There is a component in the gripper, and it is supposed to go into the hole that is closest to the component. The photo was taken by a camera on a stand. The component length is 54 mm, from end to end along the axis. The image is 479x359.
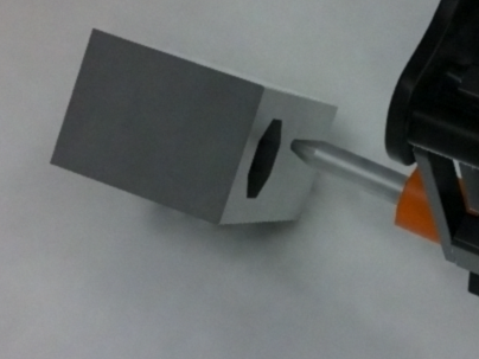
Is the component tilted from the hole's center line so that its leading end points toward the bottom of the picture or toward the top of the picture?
Up

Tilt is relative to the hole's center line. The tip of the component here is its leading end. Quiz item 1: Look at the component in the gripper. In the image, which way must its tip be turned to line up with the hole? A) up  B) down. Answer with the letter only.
B

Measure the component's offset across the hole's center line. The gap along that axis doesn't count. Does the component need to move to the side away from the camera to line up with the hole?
No

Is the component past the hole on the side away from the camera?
Yes

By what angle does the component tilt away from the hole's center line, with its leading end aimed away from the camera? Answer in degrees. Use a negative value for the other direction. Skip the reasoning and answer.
4
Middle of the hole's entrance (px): (264, 159)
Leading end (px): (292, 143)
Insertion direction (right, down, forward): [-0.91, -0.33, 0.27]
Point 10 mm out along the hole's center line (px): (311, 175)
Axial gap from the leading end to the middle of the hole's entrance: 2.2 mm
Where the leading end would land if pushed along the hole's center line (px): (281, 140)
